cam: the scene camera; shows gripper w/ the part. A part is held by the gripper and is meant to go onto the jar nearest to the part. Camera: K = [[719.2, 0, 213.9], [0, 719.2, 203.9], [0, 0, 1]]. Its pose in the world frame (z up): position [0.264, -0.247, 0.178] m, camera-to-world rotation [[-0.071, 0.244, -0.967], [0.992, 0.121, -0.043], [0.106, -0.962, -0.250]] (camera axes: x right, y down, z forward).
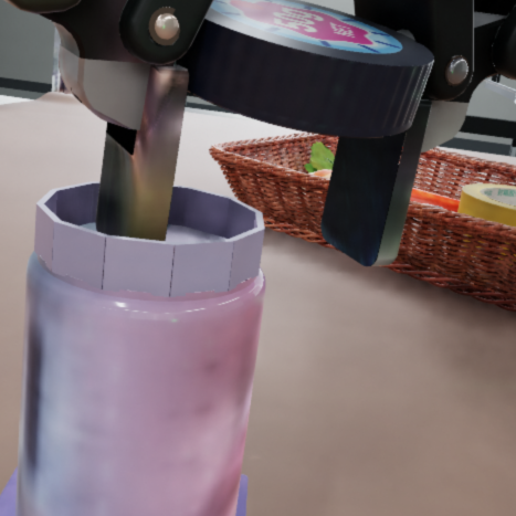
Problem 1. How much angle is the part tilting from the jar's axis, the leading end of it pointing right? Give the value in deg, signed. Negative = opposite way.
-7
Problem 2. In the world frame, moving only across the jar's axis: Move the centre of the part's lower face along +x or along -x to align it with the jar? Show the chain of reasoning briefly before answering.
Move right ≈ -23.5 mm, along [-0.05, 1.00, 0.00]
Move to the far side ≈ -6.8 mm, along [-1.00, -0.05, 0.00]
x: -23.5 × -0.05 + -6.8 × -1.0 = 8.0 mm
So: +x
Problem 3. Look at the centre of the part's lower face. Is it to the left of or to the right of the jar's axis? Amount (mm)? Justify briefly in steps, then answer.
Leading end at [284, 87], jar at [154, 208]
Gap along the axis ≈ 26.1 mm
Pushed straight on, it lands at [268, 212]
Its miss has a component of 114.1 px right
Scale that way ≈ 4.86 px/mm
Offset = 114.1 / 4.86 = 23.5 mm
So: 23.5 mm right
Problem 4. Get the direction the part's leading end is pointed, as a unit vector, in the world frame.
[-0.18, -0.12, -0.98]
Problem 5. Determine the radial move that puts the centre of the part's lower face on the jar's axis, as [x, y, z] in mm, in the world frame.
[7.8, -23.1, 0.0]
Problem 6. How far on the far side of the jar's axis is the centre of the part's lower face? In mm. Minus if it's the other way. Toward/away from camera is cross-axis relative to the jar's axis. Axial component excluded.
6.8
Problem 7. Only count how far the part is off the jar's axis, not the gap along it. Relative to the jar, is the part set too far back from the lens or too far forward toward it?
Too far back from the lens, 6.8 mm.
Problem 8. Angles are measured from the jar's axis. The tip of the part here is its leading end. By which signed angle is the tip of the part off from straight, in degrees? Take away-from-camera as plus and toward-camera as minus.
+11°
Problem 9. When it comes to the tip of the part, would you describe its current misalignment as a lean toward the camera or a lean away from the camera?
Away
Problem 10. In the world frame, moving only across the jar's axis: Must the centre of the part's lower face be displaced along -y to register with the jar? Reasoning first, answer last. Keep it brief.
Move right ≈ -23.5 mm, along [-0.05, 1.00, 0.00]
Move to the far side ≈ -6.8 mm, along [-1.00, -0.05, 0.00]
y: -23.5 × 1.0 + -6.8 × -0.05 = -23.2 mm
So: yes
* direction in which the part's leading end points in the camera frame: [-0.21, 0.88, 0.43]
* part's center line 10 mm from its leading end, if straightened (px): [291, 36]
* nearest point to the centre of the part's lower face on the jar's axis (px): [165, 77]
